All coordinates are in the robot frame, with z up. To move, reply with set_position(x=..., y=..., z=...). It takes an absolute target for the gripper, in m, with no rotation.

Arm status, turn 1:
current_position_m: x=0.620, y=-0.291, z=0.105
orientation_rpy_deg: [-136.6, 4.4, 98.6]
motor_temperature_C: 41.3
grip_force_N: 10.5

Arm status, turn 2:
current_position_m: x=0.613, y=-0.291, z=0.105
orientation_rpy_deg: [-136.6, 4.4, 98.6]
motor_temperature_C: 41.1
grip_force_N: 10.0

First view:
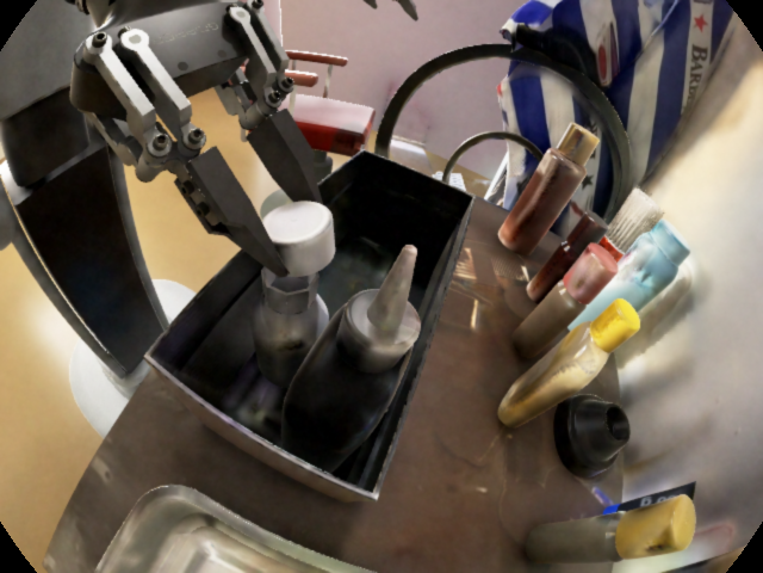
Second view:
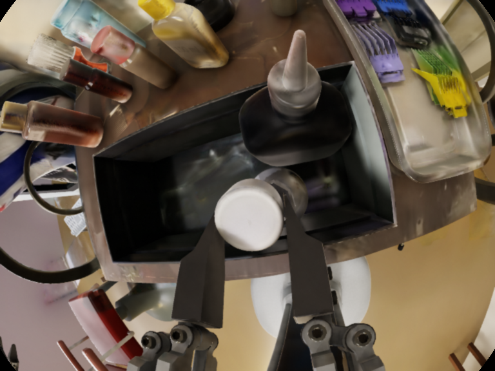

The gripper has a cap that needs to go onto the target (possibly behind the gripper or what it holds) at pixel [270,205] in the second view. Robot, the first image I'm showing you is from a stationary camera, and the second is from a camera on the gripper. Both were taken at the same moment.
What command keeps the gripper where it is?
set_position(x=0.613, y=-0.291, z=0.105)
